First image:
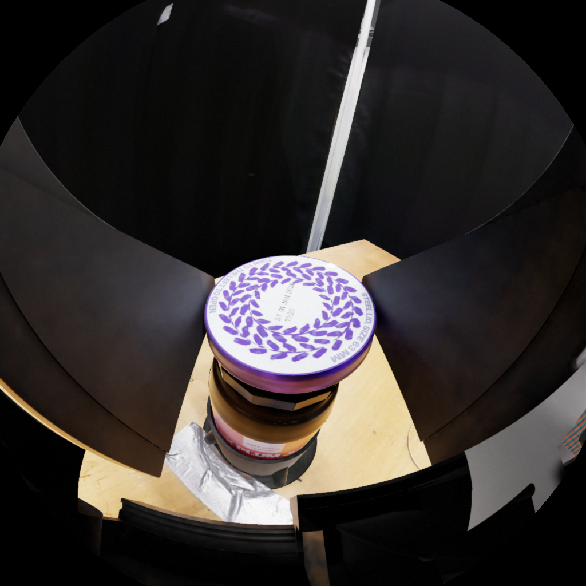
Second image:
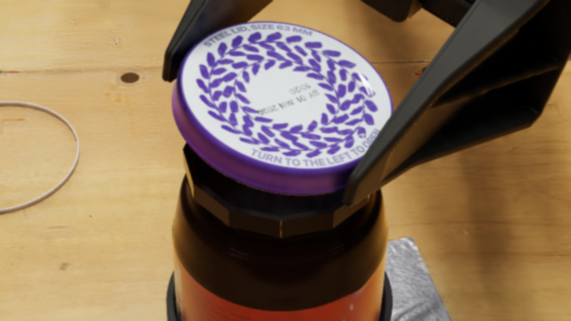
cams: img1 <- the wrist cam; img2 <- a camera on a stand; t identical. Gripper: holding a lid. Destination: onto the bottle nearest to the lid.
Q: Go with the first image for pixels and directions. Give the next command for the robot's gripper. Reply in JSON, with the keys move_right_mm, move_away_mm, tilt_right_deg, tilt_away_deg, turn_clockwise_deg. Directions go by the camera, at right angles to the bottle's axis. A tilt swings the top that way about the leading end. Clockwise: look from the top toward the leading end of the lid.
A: {"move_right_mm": -0.1, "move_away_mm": 0.0, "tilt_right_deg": 9, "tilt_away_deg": 6, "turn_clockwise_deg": 0}
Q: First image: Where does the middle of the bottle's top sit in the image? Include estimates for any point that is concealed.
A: [283, 341]
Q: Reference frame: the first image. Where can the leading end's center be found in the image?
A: [290, 316]
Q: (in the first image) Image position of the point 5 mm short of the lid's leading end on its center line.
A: [290, 307]
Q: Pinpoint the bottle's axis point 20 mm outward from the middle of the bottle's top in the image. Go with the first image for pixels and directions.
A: [292, 306]
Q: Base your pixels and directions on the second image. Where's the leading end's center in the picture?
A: [282, 113]
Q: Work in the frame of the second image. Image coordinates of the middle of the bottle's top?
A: [281, 150]
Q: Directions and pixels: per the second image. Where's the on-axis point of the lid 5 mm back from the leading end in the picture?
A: [285, 101]
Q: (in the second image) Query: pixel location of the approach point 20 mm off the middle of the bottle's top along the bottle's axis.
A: [282, 100]
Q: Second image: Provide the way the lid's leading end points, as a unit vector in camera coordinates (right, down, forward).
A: [-0.19, 0.69, 0.70]
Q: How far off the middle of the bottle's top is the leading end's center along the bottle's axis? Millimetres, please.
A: 14.9 mm
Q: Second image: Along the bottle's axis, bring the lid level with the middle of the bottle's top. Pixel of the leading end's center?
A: [281, 150]
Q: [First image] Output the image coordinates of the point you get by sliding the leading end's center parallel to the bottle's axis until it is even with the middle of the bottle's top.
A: [284, 341]
